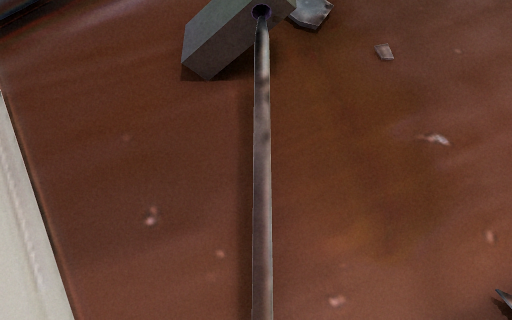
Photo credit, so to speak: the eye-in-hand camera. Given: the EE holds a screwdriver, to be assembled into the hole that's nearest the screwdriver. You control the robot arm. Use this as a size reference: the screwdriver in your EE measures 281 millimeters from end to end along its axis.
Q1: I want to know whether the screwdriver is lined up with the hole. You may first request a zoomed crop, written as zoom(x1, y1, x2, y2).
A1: zoom(220, 0, 320, 100)
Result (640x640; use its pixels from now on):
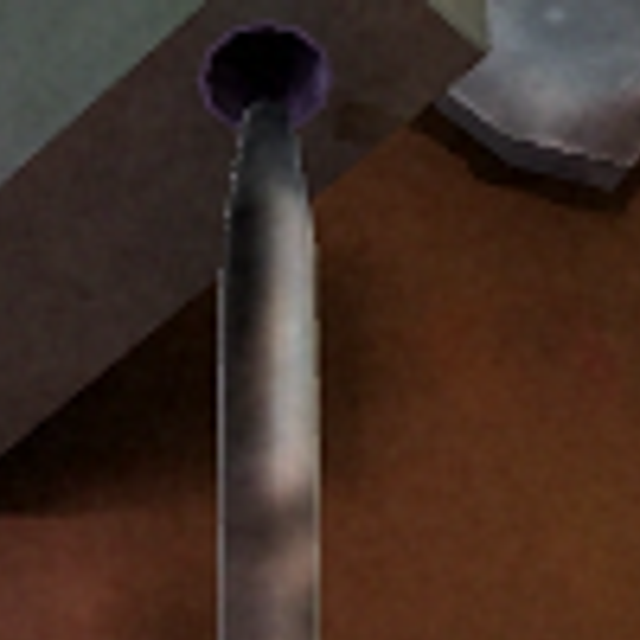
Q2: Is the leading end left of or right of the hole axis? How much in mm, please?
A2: 0.0 mm
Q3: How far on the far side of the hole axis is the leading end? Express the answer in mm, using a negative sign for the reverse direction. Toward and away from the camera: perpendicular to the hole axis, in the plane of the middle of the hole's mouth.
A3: 0.4
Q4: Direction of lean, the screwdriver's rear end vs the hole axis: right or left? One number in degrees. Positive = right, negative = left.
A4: 0.4
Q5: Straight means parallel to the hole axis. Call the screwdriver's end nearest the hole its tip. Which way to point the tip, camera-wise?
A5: Away from the camera.
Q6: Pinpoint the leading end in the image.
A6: [267, 117]
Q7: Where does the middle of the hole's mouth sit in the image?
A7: [265, 79]
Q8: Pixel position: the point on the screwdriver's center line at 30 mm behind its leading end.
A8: [279, 451]
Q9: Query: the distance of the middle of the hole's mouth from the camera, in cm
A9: 22.6 cm
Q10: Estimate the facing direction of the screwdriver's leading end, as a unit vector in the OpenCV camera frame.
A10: [-0.02, -0.84, 0.55]
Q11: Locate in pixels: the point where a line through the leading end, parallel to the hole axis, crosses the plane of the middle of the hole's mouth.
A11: [266, 83]
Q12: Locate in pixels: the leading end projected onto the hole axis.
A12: [266, 112]
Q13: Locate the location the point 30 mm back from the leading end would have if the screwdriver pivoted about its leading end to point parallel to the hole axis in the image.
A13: [274, 418]
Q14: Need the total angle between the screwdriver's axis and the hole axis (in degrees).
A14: 5.2 degrees
